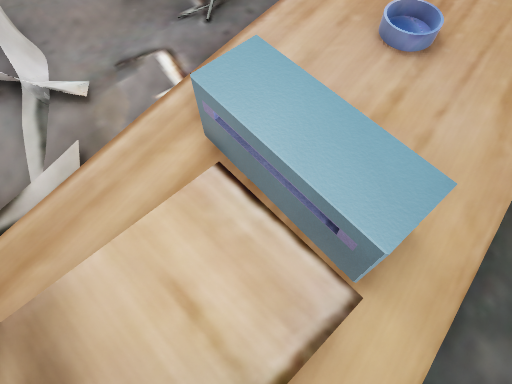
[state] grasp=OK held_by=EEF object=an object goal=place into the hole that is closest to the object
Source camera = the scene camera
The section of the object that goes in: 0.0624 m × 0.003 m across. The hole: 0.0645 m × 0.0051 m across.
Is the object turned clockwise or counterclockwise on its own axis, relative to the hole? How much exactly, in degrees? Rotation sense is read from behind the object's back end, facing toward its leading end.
3° counterclockwise

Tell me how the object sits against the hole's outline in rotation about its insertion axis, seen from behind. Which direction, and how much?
Counterclockwise, 3 degrees

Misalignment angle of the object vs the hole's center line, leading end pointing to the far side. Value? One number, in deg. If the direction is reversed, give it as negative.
1

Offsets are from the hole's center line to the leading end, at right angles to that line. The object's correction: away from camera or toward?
Away from the camera.

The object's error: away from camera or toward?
Toward the camera.

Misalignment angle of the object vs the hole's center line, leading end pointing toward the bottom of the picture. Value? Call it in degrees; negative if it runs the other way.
-1

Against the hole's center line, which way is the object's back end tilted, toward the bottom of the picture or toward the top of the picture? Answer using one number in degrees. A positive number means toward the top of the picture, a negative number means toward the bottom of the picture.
-1

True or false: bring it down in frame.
False

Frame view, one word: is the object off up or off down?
down

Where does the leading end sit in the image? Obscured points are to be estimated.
(282, 223)

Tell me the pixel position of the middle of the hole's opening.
(269, 168)

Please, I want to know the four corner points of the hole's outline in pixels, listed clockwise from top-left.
(213, 111), (339, 229), (336, 234), (214, 119)

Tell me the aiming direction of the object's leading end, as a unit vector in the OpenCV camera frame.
[0.74, -0.60, 0.32]

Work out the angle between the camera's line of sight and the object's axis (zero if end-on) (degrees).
72

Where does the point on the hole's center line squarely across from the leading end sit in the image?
(242, 189)

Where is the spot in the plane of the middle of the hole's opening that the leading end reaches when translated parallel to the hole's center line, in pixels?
(311, 198)

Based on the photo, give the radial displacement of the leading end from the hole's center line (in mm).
20.0
